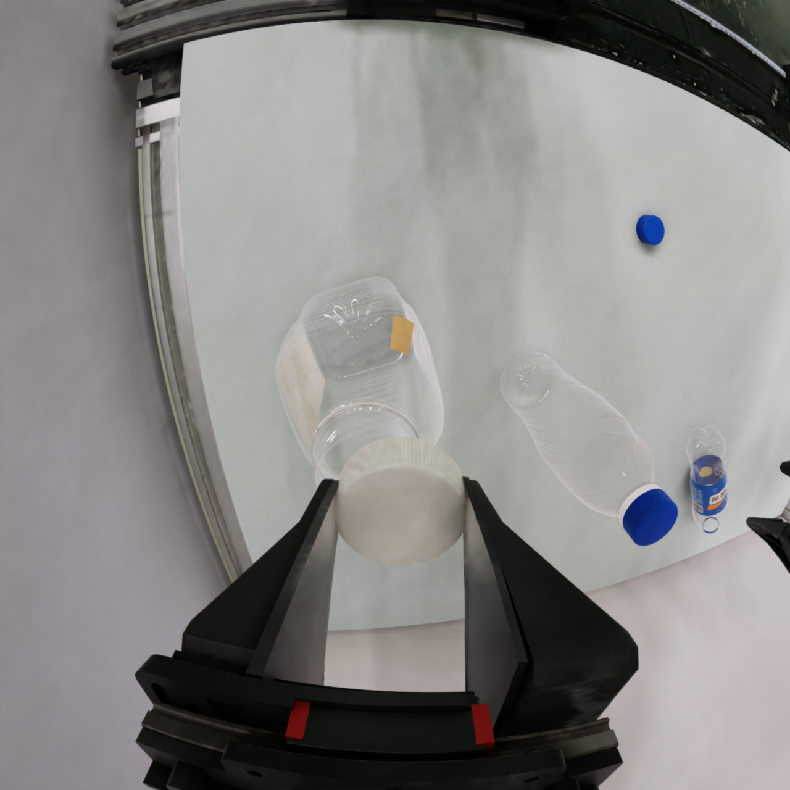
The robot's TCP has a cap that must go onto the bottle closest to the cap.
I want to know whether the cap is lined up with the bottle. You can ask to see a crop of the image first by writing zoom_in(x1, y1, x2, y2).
zoom_in(230, 350, 520, 640)
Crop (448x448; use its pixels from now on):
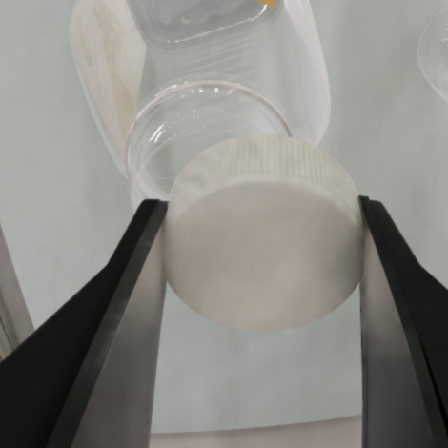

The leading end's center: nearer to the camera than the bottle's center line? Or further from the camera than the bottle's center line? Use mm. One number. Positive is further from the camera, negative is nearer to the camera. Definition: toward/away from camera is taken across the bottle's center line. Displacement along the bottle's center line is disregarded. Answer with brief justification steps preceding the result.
Leading end at (263, 217), bottle at (212, 198)
Gap along the axis ≈ 5.7 mm
Pushed straight on, it lands at (261, 203)
Its miss has a component of 11.1 px further from the camera
Scale that way ≈ 3.52 px/mm
Offset = 11.1 / 3.52 = 3.2 mm
So: 3.2

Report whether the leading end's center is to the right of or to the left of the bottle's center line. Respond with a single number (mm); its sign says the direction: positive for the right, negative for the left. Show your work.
Leading end at (263, 217), bottle at (212, 198)
Gap along the axis ≈ 5.7 mm
Pushed straight on, it lands at (261, 203)
Its miss has a component of 47.3 px to the right
Scale that way ≈ 4.39 px/mm
Offset = 47.3 / 4.39 = 10.8 mm
So: 10.8

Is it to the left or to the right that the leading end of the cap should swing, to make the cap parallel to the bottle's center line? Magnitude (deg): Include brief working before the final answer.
Leading end at (263, 217)
10 mm back along its center line: (263, 246)
If it were straight, that would be at (269, 246)
The difference has a component of 5.7 px to the left
At about 4.81 px/mm, that's 5.7 / 4.81 = 1.2 mm
Its tail end leans asin(1.2 / 10) = 7° that way, so its leading end points to the right
So: left, 7°

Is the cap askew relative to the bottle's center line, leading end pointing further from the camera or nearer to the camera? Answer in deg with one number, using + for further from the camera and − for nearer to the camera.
2

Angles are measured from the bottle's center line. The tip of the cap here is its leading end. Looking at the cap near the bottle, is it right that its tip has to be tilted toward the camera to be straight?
Yes

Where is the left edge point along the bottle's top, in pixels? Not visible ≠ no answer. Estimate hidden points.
(131, 207)

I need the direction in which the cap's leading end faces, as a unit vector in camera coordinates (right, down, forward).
[0.02, -0.38, 0.92]

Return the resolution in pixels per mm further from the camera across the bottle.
3.6
